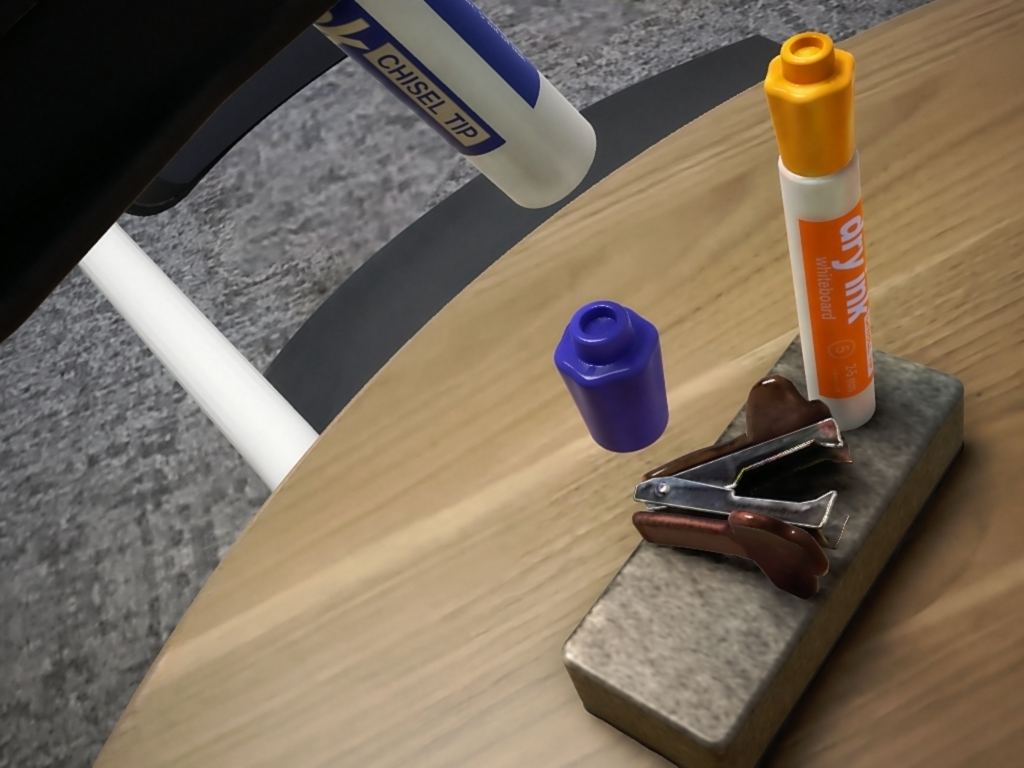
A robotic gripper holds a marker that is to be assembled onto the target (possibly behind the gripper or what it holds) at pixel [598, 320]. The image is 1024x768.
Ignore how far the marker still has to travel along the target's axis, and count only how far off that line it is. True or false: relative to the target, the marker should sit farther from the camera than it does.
False
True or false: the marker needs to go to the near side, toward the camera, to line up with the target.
True
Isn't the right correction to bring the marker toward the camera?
Yes
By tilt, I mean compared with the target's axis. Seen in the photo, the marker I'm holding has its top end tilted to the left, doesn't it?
Yes
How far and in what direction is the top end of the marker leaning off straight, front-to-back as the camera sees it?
6.6° toward the camera
